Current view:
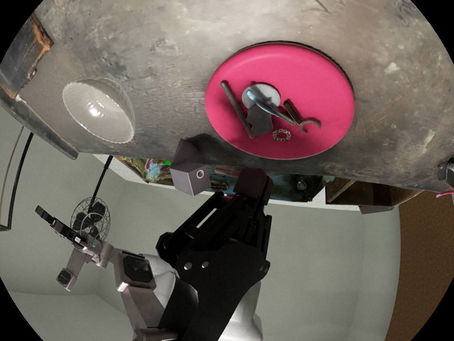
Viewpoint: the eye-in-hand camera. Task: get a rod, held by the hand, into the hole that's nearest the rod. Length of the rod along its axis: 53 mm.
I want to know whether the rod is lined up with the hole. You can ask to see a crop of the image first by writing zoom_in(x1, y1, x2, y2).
zoom_in(170, 120, 270, 220)
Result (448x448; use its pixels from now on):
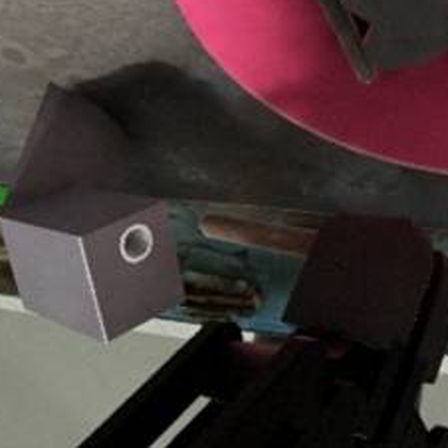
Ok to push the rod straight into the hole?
Not yet. Shift the rod 6.7 mm down in the image and 2.8 mm toward the camera. Then slide it straight in.
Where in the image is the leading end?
(203, 223)
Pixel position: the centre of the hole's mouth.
(136, 243)
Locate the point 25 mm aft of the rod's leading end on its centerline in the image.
(295, 239)
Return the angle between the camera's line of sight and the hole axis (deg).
37°
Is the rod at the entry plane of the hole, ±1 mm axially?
No
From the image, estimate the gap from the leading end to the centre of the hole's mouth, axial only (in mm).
16.8 mm
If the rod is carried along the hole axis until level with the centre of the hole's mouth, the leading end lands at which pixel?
(152, 214)
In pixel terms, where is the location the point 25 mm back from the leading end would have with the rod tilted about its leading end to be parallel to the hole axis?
(296, 239)
